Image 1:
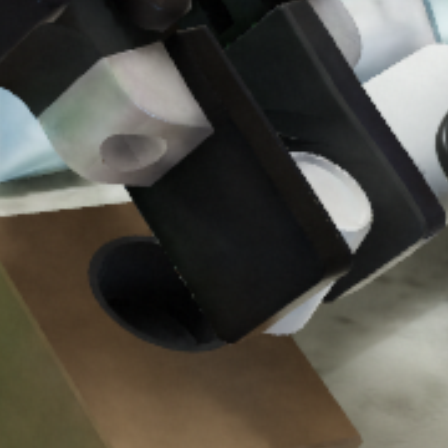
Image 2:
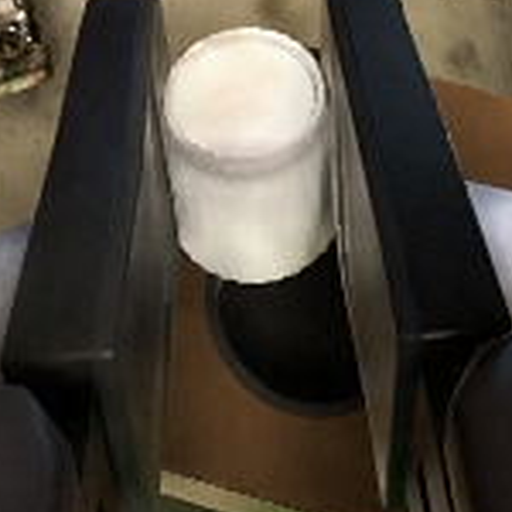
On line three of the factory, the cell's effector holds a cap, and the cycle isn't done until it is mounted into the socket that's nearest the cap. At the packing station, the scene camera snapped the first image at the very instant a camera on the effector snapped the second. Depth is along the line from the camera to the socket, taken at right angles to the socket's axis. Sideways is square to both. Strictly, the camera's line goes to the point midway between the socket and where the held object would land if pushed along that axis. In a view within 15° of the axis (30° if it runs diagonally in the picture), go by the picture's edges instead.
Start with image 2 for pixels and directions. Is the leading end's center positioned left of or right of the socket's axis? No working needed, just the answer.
Left
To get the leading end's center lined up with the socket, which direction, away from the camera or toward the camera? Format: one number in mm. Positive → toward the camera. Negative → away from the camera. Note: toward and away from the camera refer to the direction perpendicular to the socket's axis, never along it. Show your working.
Image 2: leading end at (255, 197), socket at (312, 292)
Image 1: leading end at (249, 286), socket at (165, 292)
Let g be the gap along the axis, d the offset away from image 2's camera, and s the offset to the right in image 2
s ≈ -8.6 mm
In image 2 it looks 5.1 mm out along the axis: 0.29 g + 0.94 d + 0.16 s = 5.1
In image 1 it looks 5.8 mm out along the axis: 0.77 g - 0.47 d - 0.43 s = 5.8
Solving: g = 5.8 mm, d = 5.1 mm
Answer: 5.1
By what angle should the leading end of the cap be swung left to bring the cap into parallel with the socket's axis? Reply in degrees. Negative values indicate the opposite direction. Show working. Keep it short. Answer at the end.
Leading end at (255, 197)
10 mm back along its center line: (250, 147)
If it were straight, that would be at (263, 157)
The difference has a component of 15.0 px left
At about 10.38 px/mm, that's 15.0 / 10.38 = 1.4 mm
Its back end leans asin(1.4 / 10) = 8° that way, so its leading end points right
Answer: 8
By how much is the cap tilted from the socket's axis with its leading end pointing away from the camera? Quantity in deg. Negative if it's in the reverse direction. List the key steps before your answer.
Leading end at (255, 197)
10 mm back along its center line: (250, 147)
If it were straight, that would be at (263, 157)
The difference has a component of 5.7 px away from the camera
At about 9.95 px/mm, that's 5.7 / 9.95 = 0.6 mm
Its back end leans asin(0.6 / 10) = 3° that way, so its leading end points toward the camera
Answer: -3
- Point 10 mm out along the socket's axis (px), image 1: (191, 241)
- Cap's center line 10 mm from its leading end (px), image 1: (287, 238)
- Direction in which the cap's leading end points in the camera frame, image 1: [-0.41, 0.70, 0.58]
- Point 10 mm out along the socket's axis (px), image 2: (326, 261)
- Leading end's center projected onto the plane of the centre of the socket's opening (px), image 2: (251, 217)
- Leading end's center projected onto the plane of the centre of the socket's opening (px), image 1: (234, 315)
